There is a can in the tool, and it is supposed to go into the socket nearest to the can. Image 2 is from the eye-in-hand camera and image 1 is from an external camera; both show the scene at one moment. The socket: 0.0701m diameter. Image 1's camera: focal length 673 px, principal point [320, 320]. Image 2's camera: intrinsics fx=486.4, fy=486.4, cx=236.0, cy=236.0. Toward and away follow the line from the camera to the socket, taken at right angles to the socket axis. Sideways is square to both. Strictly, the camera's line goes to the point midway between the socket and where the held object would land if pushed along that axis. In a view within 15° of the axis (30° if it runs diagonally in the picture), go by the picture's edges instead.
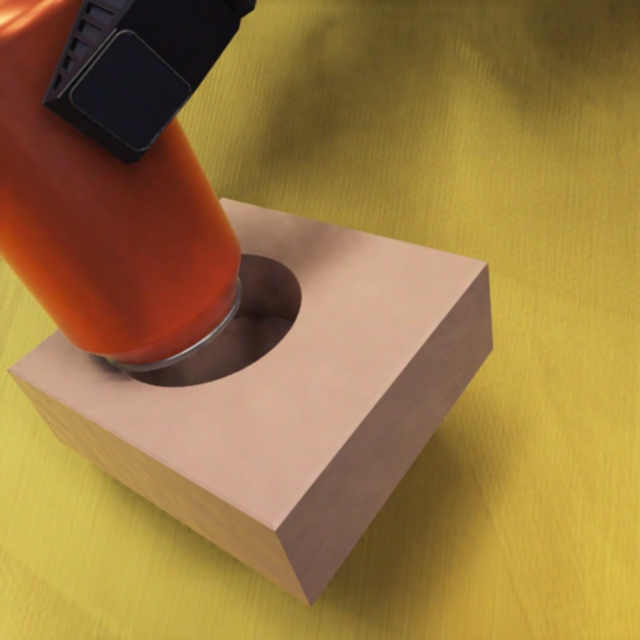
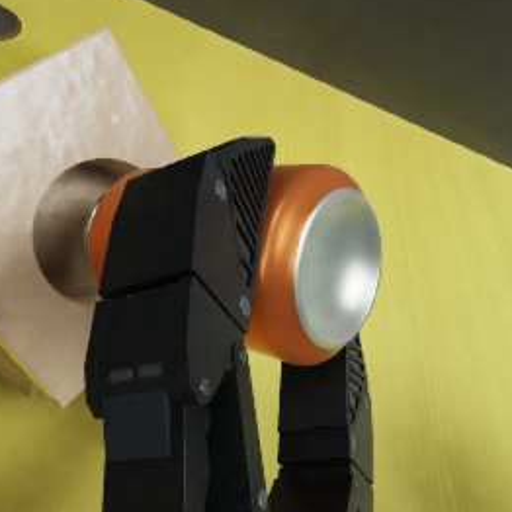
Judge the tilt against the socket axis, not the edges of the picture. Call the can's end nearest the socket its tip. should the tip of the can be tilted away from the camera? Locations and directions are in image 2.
yes
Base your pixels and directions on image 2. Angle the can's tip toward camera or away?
away
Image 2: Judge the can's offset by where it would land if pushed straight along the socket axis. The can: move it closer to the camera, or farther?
Closer
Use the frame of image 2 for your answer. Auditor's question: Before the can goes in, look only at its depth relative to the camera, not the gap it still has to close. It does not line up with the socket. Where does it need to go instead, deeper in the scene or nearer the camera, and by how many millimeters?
Nearer the camera, 11.5 mm
